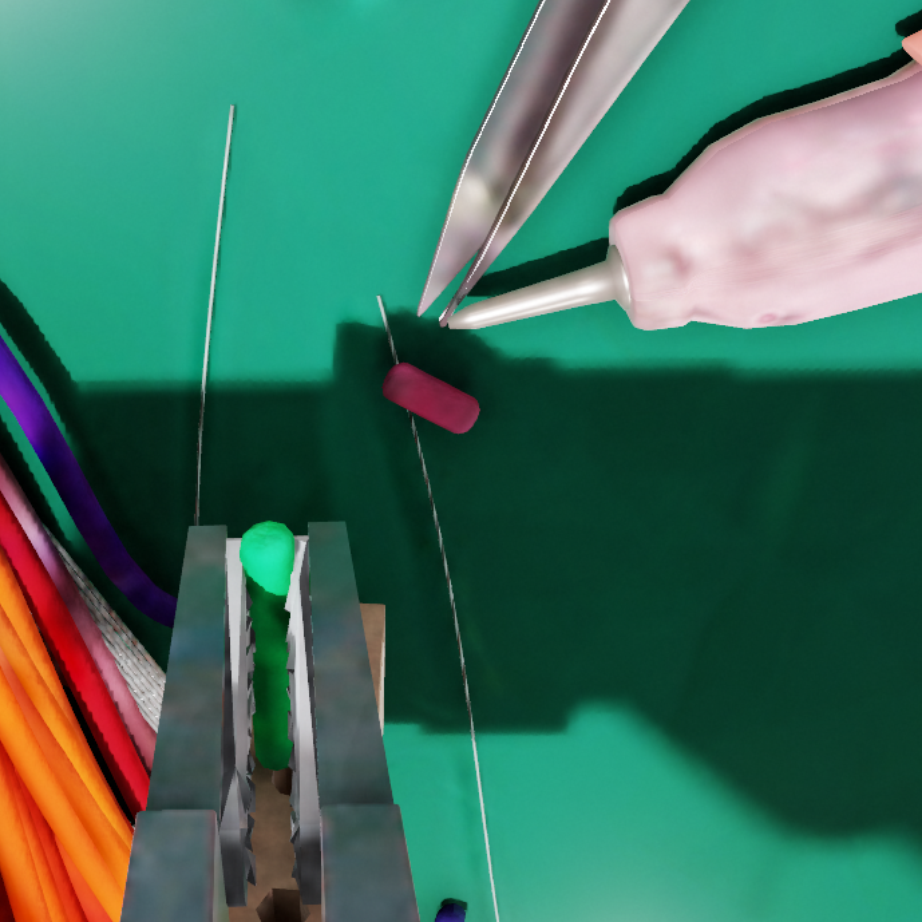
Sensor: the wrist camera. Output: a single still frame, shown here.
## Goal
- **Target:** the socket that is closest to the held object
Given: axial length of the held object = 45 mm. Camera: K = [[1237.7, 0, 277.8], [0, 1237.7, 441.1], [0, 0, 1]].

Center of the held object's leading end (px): (278, 755)
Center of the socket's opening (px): (297, 773)
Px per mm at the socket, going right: 7.3
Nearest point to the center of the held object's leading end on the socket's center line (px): (297, 769)
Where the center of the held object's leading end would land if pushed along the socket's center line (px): (279, 760)
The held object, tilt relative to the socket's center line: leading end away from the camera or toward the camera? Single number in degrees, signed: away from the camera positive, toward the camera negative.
0
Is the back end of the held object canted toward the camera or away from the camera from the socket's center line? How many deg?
0 degrees
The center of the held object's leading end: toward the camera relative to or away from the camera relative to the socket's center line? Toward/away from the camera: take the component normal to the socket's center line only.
Away
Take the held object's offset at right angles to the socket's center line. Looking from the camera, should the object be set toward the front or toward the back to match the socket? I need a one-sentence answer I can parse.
It should be set toward the front.
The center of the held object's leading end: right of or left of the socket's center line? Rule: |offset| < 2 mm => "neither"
Left
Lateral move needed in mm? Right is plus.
2.4 mm
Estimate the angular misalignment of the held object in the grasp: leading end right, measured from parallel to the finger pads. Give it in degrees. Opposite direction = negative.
0
